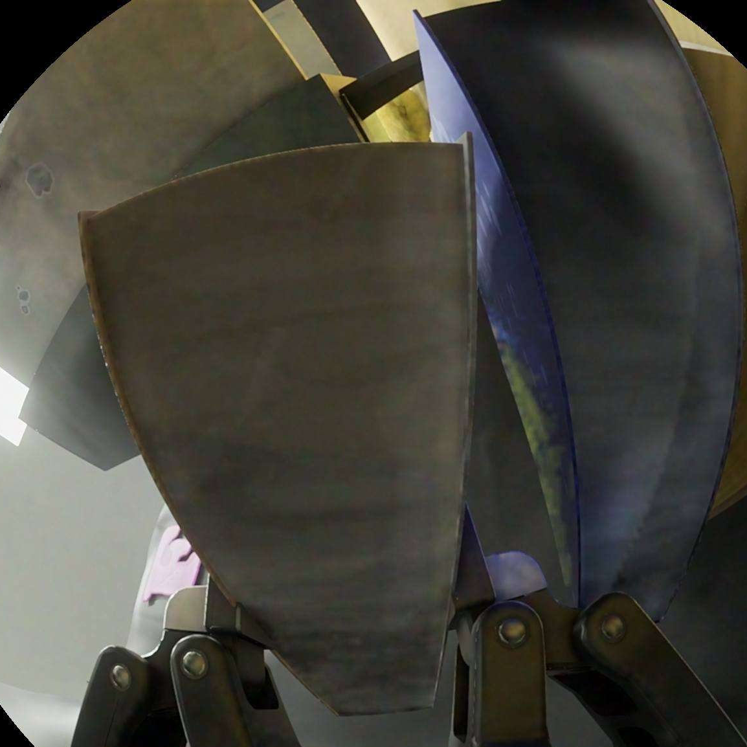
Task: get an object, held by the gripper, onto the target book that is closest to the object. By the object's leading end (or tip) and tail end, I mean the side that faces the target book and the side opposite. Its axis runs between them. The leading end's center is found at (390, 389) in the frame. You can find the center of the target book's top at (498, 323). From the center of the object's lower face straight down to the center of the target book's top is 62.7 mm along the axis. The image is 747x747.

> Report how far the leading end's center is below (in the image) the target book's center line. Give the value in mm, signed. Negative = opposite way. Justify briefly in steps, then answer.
Leading end at (390, 389), target book at (498, 323)
Gap along the axis ≈ 62.7 mm
Pushed straight on, it lands at (507, 353)
Its miss has a component of 30.9 px toward the bottom of the picture
Scale that way ≈ 2.04 px/mm
Offset = 30.9 / 2.04 = 15.1 mm
Answer: 15.1
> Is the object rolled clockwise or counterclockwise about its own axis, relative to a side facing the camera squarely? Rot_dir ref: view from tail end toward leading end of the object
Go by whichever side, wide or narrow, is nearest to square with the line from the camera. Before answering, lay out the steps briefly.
Across its leading end, its midline runs from (380, 221) to (398, 506)
Square to the camera, that would run from (377, 239) to (405, 539)
So it's rolled about 24° clockwise
Answer: clockwise
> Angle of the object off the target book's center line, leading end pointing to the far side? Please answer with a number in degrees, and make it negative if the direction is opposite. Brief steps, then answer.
If it were straight, the object would be seen about 108° from end-on
It's seen about 86° from end-on
Its tail end leans 108 - 86 = 22° to the near side, so its leading end points to the far side
Answer: 22
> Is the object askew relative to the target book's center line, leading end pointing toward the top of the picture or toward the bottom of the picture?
down
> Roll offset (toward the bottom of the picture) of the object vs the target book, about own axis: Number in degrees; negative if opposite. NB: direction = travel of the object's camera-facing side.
-1
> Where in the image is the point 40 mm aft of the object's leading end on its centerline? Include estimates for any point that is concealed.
(315, 396)
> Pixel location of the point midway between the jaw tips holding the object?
(338, 484)
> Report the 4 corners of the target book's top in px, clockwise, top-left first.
(409, 6), (504, 368), (575, 648), (439, 189)
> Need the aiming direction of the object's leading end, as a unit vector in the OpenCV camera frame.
[0.99, -0.10, 0.07]
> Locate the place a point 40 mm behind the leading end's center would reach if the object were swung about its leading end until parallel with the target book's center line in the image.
(327, 410)
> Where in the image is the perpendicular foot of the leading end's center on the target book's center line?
(382, 362)
